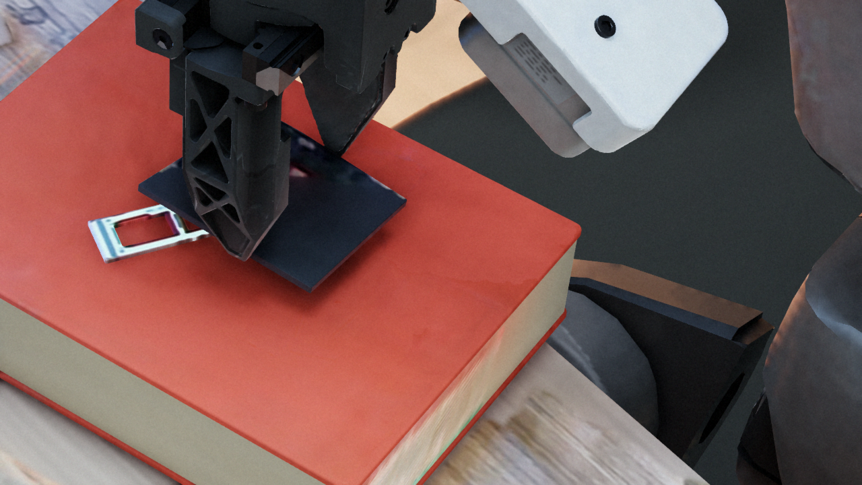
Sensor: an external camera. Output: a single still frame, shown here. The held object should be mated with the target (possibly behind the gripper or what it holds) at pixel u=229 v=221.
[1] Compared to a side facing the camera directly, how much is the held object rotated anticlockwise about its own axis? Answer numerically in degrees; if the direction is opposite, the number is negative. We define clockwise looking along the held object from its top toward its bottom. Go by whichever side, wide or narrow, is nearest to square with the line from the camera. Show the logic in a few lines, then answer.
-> Across its bottom, its midline runs from (188, 142) to (359, 253)
Square to the camera, that would run from (167, 176) to (377, 218)
So it's rolled about 28° clockwise
Final answer: -28
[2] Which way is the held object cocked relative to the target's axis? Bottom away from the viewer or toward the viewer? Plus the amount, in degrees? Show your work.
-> If it were straight, the held object would be seen about 43° from end-on
It's seen about 40° from end-on
Its top leans 43 - 40 = 3° toward the viewer, so its bottom points away from the viewer
Final answer: away, 3 degrees
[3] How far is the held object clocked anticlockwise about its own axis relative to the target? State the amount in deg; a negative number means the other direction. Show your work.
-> Across its bottom, its midline runs from (188, 142) to (359, 253)
Matched to the target, that would run from (187, 143) to (360, 252)
So it's rolled about 1° clockwise
Final answer: -1
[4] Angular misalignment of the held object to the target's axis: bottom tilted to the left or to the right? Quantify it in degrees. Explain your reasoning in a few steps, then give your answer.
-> Bottom at (273, 197)
10 mm back along its center line: (277, 174)
If it were straight, that would be at (274, 172)
The difference has a component of 3.5 px to the right
At about 3.7 px/mm, that's 3.5 / 3.7 = 0.9 mm
Its top leans asin(0.9 / 10) = 5° that way, so its bottom points to the left
Final answer: left, 5 degrees
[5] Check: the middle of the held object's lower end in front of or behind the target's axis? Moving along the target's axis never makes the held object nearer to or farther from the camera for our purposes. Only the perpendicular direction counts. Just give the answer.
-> in front
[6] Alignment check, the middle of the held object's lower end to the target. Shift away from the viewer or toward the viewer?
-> away
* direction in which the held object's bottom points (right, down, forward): [-0.17, 0.62, 0.77]
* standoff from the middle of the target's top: 14.9 mm
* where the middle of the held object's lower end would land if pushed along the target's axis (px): (271, 234)
